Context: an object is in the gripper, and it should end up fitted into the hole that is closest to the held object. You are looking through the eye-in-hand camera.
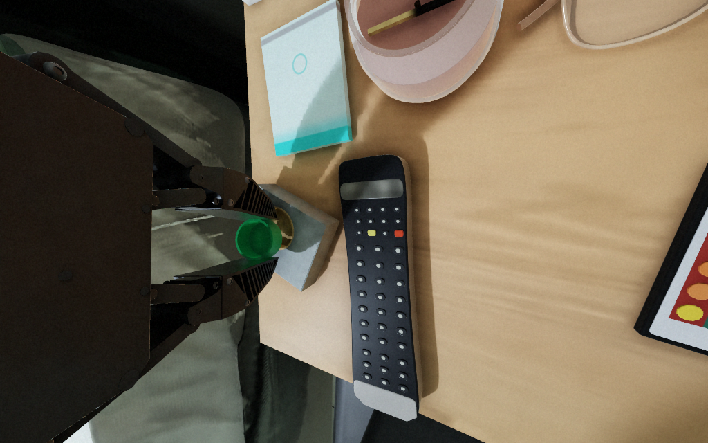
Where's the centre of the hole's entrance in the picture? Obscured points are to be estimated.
x=276, y=228
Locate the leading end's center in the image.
x=265, y=238
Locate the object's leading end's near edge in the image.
x=282, y=235
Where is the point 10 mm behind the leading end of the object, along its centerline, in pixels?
x=257, y=239
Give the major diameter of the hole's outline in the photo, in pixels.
41 px
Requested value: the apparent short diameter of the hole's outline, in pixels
30 px
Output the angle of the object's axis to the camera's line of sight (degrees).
32°
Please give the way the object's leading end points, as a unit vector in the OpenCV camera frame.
[0.19, 0.04, 0.98]
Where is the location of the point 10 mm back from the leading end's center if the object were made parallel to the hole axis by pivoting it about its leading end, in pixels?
x=255, y=241
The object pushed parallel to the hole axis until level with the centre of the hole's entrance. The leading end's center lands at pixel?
x=270, y=237
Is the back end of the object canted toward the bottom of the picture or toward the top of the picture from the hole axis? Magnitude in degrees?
Up, 8°
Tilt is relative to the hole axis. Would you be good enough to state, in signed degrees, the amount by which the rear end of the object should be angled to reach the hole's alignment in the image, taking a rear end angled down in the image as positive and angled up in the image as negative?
+8°
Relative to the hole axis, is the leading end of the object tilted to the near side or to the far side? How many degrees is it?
Far side, 17°
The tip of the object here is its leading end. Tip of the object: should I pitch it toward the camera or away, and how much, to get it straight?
Toward, 17°
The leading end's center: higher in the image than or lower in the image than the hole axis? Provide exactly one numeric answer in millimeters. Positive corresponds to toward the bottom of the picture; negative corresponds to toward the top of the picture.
6
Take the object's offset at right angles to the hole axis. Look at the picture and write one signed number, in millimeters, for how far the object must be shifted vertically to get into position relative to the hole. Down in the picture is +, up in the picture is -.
-6 mm
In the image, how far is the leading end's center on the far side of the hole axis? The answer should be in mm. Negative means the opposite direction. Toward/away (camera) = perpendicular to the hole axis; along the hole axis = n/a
8
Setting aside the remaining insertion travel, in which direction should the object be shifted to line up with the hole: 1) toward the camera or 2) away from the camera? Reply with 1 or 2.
1
